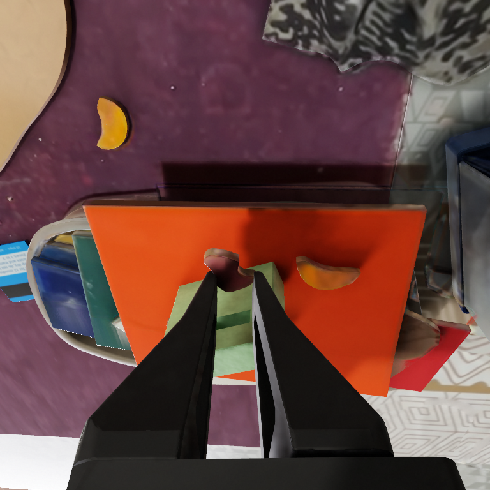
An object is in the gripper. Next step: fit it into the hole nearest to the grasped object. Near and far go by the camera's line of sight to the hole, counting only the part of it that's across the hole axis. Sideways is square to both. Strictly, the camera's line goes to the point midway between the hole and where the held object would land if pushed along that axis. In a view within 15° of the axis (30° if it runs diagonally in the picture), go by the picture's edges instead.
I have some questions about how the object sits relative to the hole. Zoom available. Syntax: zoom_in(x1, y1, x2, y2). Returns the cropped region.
zoom_in(180, 200, 370, 390)
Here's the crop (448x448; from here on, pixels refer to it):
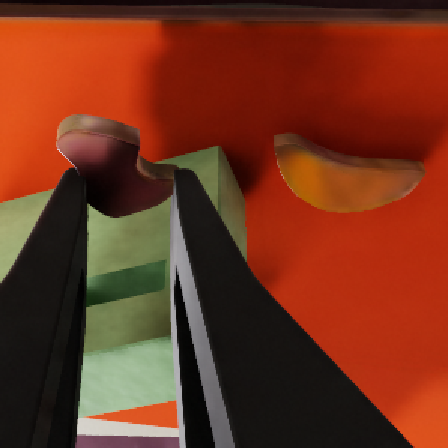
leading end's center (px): [146, 201]
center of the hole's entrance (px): [118, 284]
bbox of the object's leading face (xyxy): [114, 180, 180, 223]
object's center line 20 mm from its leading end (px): [79, 127]
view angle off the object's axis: 47°
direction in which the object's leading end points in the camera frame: [0.49, 0.61, 0.63]
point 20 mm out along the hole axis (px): [72, 206]
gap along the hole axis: 0.021 m
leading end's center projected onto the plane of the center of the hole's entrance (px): [191, 287]
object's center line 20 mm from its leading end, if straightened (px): [96, 106]
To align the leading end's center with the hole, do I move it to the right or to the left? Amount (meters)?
left, 0.011 m
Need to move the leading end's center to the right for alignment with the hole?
no
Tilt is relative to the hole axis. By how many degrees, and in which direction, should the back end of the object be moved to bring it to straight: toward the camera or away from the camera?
6°, away from the camera
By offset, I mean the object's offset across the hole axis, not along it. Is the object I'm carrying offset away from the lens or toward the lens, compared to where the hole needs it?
It's offset toward the lens.
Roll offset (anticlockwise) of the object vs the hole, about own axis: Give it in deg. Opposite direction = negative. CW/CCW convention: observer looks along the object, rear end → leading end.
1
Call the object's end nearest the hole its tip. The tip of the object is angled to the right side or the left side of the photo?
It is angled to the right side.
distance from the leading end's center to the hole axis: 0.015 m
